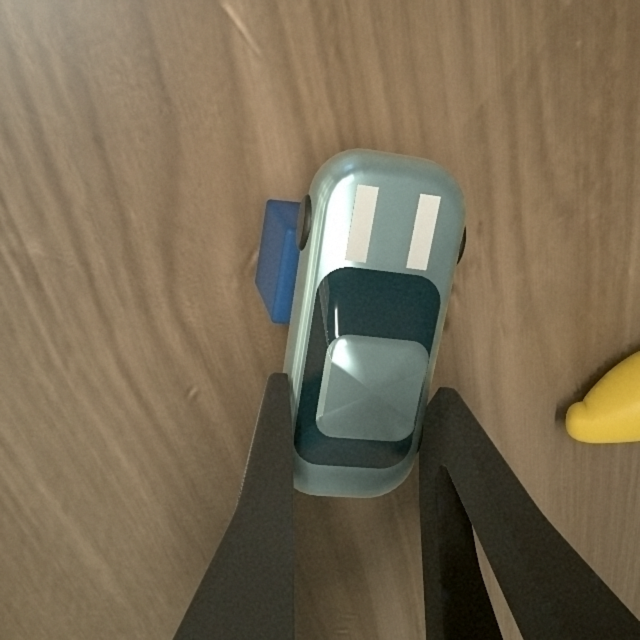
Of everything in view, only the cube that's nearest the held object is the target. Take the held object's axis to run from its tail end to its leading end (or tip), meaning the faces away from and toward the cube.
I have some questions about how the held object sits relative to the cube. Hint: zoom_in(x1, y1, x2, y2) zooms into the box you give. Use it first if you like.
zoom_in(120, 130, 510, 520)
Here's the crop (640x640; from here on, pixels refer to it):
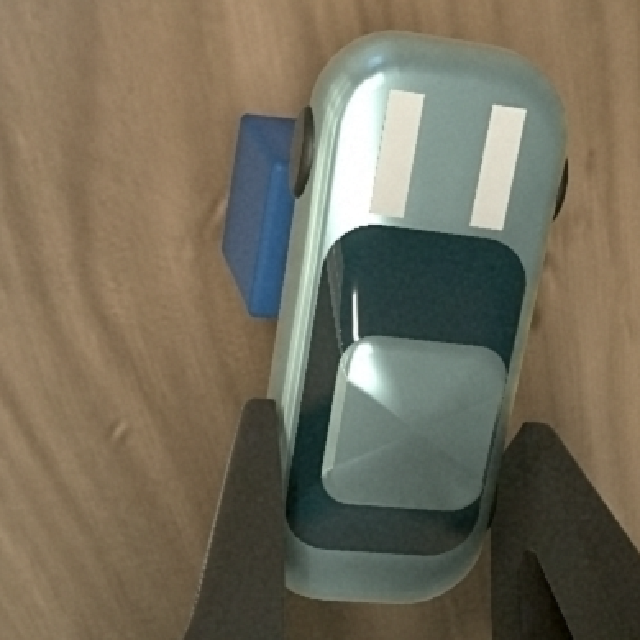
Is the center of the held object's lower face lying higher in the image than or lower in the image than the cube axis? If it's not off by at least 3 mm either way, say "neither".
neither
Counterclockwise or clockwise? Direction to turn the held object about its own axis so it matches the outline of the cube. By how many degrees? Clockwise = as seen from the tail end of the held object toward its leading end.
counterclockwise, 1°
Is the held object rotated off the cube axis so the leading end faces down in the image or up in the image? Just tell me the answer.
down
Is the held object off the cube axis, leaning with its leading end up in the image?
no
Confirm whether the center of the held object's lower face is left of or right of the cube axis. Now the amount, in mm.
left, 0.1 mm
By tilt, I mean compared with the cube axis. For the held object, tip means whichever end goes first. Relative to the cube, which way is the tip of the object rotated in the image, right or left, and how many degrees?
Right, 7 degrees
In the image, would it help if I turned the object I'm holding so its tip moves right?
No
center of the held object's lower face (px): [388, 319]
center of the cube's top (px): [341, 249]
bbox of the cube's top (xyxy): [246, 161, 438, 326]
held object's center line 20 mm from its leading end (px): [425, 370]
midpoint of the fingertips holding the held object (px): [389, 433]
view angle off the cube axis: 29°
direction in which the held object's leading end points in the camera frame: [-0.15, -0.28, 0.95]
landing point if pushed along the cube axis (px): [341, 250]
